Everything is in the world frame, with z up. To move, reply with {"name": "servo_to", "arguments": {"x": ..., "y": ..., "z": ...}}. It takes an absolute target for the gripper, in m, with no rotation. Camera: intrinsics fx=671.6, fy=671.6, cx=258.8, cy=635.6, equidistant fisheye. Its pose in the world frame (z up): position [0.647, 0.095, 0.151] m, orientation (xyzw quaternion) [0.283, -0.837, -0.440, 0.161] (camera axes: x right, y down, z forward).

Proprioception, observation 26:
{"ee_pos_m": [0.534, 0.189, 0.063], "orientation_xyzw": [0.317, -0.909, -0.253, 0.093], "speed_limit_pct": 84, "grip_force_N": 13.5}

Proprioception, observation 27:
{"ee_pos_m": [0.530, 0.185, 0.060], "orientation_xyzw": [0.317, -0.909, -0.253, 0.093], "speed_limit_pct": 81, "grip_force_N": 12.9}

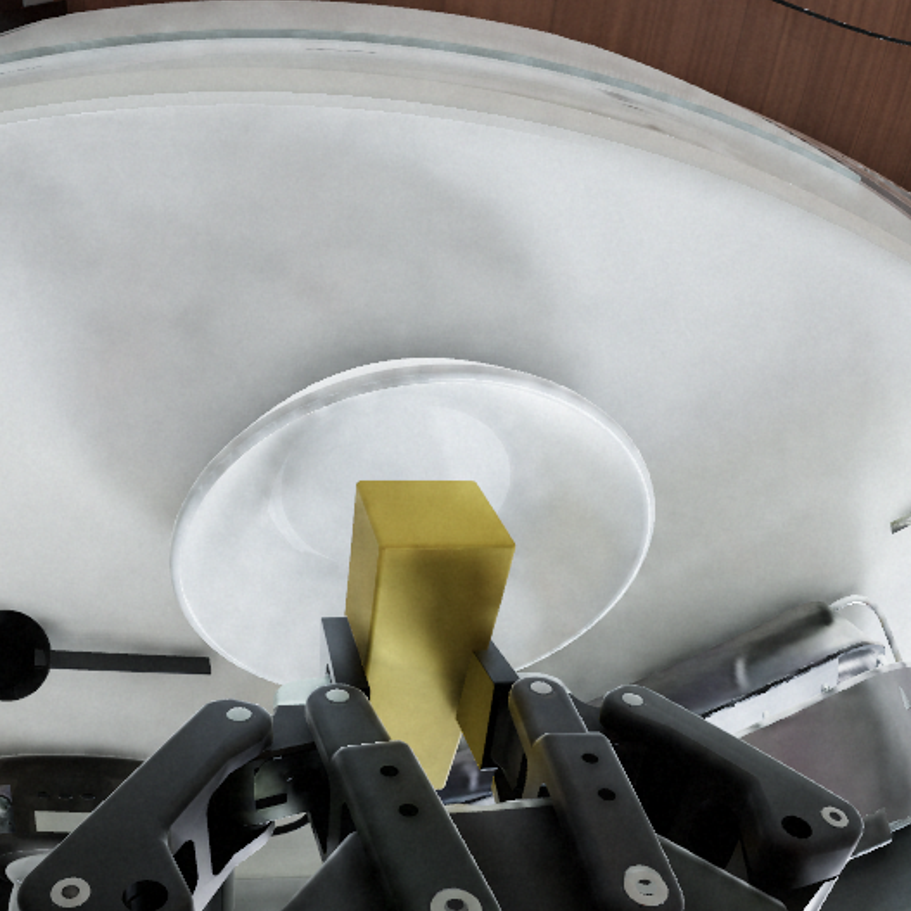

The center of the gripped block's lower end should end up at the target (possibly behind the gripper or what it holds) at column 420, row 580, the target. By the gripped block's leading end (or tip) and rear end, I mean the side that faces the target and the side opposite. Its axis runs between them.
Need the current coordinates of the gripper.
[0.530, 0.185, 0.060]
